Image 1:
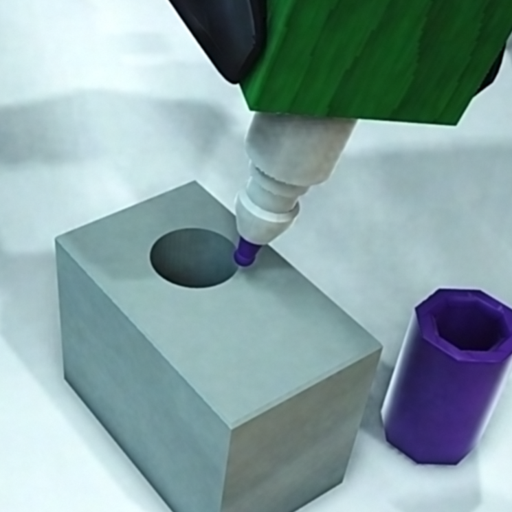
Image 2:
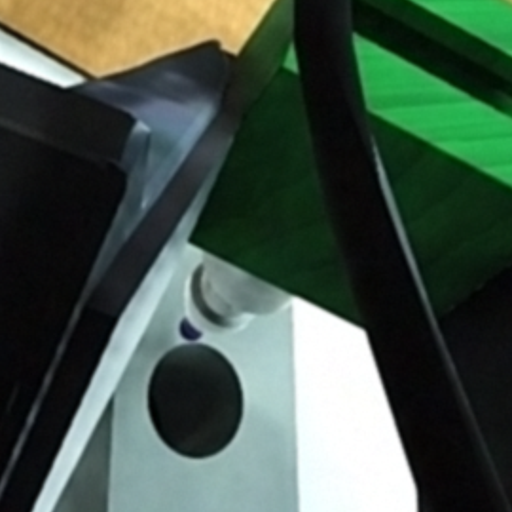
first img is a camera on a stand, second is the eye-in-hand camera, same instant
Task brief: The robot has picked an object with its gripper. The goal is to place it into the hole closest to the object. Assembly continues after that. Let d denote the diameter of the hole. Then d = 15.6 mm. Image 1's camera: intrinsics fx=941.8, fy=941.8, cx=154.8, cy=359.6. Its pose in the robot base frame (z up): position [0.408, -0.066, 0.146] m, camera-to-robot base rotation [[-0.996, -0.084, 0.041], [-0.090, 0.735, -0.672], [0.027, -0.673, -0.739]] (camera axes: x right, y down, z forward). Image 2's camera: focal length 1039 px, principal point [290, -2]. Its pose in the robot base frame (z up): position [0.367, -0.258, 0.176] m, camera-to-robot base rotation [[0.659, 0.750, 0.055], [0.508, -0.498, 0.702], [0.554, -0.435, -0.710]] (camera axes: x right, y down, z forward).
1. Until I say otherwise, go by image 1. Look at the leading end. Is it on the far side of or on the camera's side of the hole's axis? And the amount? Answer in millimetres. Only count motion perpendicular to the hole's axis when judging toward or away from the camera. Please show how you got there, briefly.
Image 1: leading end at [241, 263], hole at [194, 257]
Image 2: leading end at [187, 333], hole at [196, 399]
Let g be the gap along the axis, d the offset away from image 1's camera, and s the offset to the right in image 1
s ≈ 8.0 mm
In image 1 it looks -0.5 mm out along the axis: 0.75 g + 0.66 d - 0.02 s = -0.5
In image 2 it looks 1.1 mm out along the axis: 0.51 g - 0.75 d - 0.43 s = 1.1
Solving: g = 3.0 mm, d = -4.0 mm
=> camera's side, 4.0 mm
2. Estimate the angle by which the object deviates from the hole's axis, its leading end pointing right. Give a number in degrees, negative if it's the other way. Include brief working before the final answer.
Leading end at [241, 263]
30 mm back along its center line: [304, 118]
If it were straight, that would be at [261, 106]
The difference has a component of 44.2 px right
At about 7.01 px/mm, that's 44.2 / 7.01 = 6.3 mm
Its tail end leans asin(6.3 / 30) = 12° that way, so its leading end points left
=> -12
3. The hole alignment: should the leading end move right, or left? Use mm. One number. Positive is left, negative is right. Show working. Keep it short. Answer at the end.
Leading end at [241, 263], hole at [194, 257]
Gap along the axis ≈ 3.1 mm
Pushed straight in, it lands at [239, 277]
Its miss has a component of 46.6 px right
Scale that way ≈ 5.85 px/mm
Offset = 46.6 / 5.85 = 8.0 mm
=> 8.0
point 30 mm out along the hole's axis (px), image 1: [206, 105]
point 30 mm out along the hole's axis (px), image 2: [317, 359]
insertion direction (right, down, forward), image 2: [-0.55, 0.44, 0.71]
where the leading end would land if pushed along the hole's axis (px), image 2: [177, 337]
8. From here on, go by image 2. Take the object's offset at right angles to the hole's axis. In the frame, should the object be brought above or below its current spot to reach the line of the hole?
Below
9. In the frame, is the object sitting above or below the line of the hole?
Above
